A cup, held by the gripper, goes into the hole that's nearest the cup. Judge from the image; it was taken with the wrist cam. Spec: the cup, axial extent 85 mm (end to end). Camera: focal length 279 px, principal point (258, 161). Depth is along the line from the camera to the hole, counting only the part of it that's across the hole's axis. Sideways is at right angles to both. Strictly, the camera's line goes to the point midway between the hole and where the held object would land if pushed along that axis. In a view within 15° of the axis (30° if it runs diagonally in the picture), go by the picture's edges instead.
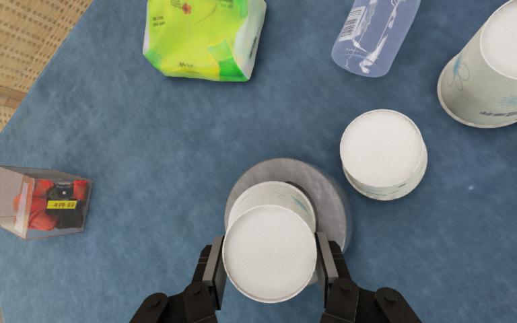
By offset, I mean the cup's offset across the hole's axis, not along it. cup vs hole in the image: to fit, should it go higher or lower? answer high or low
high

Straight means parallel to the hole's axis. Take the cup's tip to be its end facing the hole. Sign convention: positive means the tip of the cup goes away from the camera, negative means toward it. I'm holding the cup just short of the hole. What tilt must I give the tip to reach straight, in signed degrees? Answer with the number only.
-20

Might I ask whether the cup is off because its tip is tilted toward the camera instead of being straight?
No

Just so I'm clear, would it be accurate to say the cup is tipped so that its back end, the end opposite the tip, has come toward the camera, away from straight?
Yes

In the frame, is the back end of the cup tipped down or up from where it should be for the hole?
down

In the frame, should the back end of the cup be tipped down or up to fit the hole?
up
